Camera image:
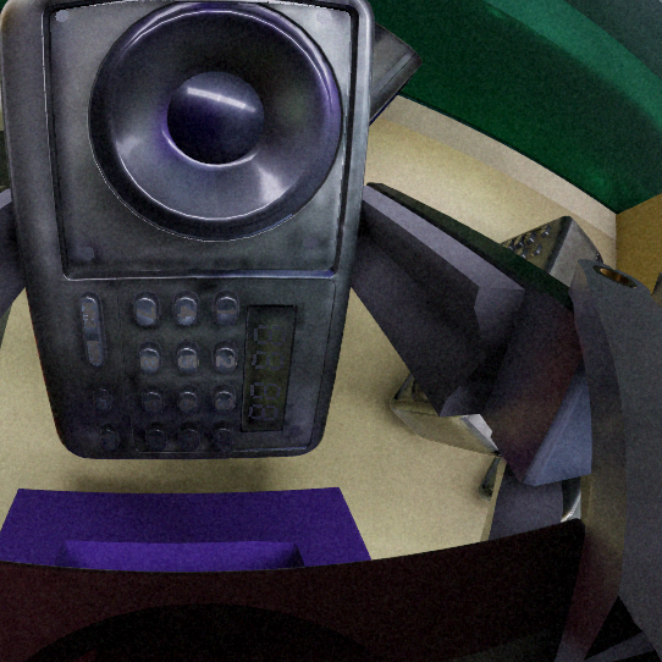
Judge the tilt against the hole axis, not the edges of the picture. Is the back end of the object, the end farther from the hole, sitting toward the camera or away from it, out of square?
Toward the camera
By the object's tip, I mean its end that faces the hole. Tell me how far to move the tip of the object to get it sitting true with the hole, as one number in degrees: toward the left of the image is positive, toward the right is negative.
2°
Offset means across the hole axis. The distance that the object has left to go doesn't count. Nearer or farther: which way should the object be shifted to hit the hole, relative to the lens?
Nearer
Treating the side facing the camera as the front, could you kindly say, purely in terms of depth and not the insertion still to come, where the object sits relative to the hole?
Behind it
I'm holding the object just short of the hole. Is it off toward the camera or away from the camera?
It's off away from the camera.
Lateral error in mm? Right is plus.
4 mm
